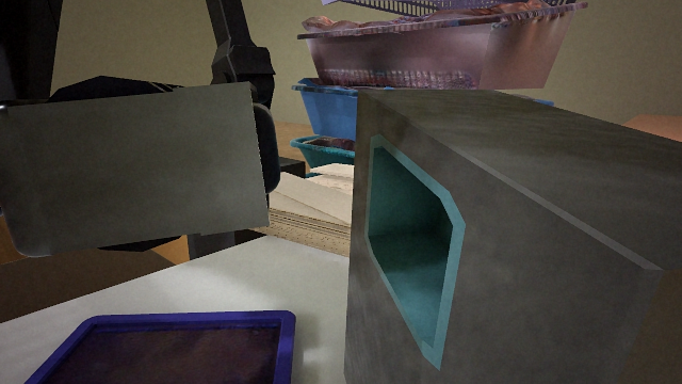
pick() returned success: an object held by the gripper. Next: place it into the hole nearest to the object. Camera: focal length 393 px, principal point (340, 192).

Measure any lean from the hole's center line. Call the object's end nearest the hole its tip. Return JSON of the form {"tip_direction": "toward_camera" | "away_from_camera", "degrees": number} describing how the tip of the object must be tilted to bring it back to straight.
{"tip_direction": "away_from_camera", "degrees": 4}

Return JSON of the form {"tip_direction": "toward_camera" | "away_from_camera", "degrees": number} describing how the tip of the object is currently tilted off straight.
{"tip_direction": "toward_camera", "degrees": 4}

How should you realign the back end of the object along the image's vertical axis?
Tilt it up

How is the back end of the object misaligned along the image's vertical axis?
Tilted down

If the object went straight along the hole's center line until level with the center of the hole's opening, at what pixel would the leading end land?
(396, 137)

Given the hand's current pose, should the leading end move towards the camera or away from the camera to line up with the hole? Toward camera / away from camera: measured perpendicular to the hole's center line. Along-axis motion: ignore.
away

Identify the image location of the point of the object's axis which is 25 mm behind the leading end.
(149, 155)

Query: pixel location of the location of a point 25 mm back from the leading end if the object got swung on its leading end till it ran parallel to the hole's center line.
(145, 144)

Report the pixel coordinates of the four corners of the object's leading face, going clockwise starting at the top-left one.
(271, 104), (272, 108), (283, 191), (278, 162)

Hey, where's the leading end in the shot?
(276, 141)

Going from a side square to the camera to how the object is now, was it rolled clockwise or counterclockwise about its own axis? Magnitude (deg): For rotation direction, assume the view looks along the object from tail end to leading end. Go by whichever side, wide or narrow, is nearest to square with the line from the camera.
6° clockwise

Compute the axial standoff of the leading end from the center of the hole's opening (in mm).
26.5

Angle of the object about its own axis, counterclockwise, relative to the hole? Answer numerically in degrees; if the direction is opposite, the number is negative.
10

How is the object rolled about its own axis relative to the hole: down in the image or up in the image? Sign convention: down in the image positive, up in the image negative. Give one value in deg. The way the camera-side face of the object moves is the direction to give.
-10

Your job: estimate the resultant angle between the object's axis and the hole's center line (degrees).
6
